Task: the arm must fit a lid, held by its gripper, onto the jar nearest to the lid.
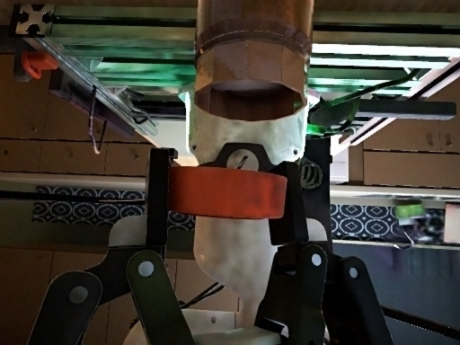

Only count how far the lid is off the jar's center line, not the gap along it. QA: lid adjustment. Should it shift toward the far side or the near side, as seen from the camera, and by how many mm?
Near side, 7 mm

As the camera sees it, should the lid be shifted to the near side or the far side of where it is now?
the near side

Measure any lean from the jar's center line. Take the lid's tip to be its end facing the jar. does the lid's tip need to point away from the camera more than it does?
yes

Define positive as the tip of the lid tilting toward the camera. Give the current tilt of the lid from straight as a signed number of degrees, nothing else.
2

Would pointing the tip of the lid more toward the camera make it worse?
Yes

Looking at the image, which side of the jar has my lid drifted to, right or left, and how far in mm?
Left, 10 mm

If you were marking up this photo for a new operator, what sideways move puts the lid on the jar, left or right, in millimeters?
Right, 10 mm
